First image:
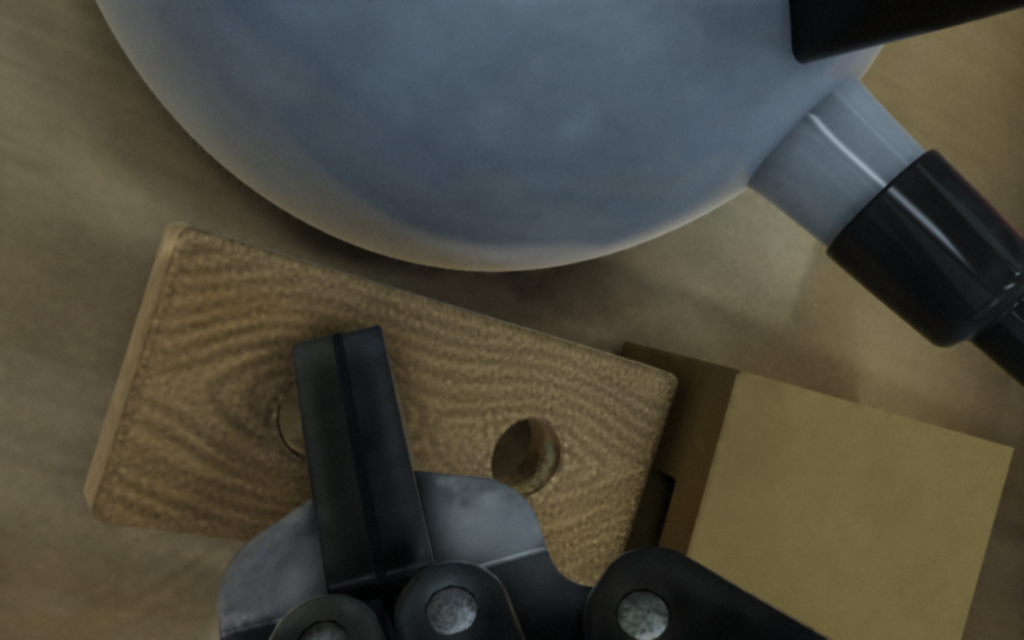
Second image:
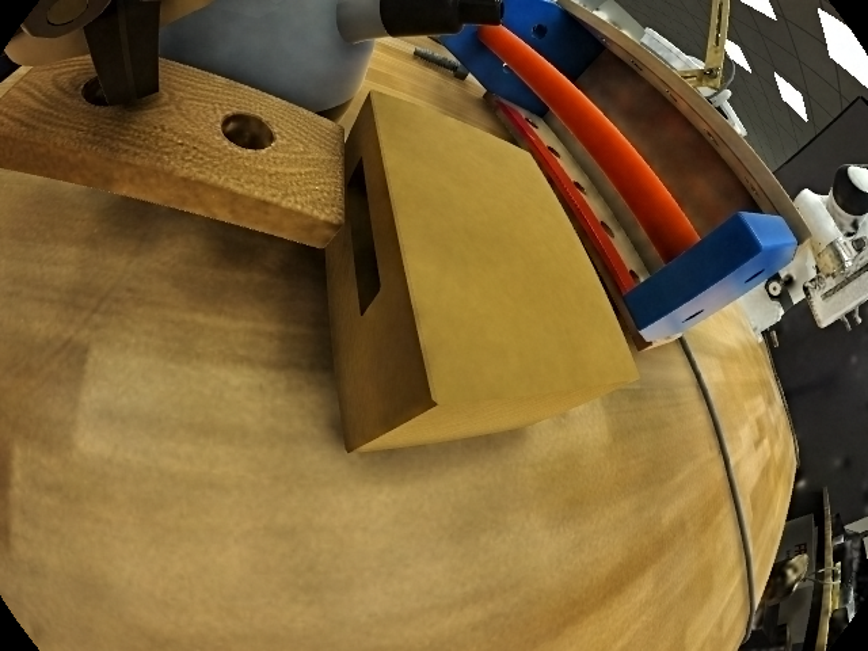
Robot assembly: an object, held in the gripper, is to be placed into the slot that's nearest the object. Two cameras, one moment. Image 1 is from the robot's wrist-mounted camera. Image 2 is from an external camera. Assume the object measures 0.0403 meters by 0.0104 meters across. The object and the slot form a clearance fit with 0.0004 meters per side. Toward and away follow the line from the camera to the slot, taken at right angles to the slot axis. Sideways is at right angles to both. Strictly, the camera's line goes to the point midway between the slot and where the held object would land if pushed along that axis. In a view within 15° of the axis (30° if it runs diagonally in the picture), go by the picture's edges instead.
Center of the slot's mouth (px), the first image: (630, 581)
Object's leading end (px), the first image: (630, 475)
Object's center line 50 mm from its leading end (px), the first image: (389, 423)
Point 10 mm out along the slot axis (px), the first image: (582, 572)
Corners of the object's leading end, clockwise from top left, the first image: (646, 364), (682, 377), (613, 591), (580, 568)
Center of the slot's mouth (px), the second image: (360, 226)
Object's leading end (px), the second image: (335, 181)
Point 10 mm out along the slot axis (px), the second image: (317, 219)
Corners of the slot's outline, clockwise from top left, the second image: (361, 154), (381, 288), (361, 317), (347, 185)
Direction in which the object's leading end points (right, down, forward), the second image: [0.73, 0.16, 0.66]
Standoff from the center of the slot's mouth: 0.43 cm
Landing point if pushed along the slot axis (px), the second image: (350, 184)
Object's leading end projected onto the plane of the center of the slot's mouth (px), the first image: (650, 480)

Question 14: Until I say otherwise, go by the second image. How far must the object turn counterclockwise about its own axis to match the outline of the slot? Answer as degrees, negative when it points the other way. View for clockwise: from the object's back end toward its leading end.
+2.0

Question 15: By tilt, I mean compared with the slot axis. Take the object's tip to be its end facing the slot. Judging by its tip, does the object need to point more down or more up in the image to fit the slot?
up

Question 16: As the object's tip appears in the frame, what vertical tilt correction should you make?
Tip tilted up

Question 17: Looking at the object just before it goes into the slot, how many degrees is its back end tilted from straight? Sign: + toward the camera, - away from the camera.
+7.1°

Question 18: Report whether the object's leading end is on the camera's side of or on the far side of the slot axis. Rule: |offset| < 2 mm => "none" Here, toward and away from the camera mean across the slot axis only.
Far side

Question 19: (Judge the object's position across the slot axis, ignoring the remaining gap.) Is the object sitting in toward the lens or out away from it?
out

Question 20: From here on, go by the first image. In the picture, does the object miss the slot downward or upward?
It misses upward in the picture.
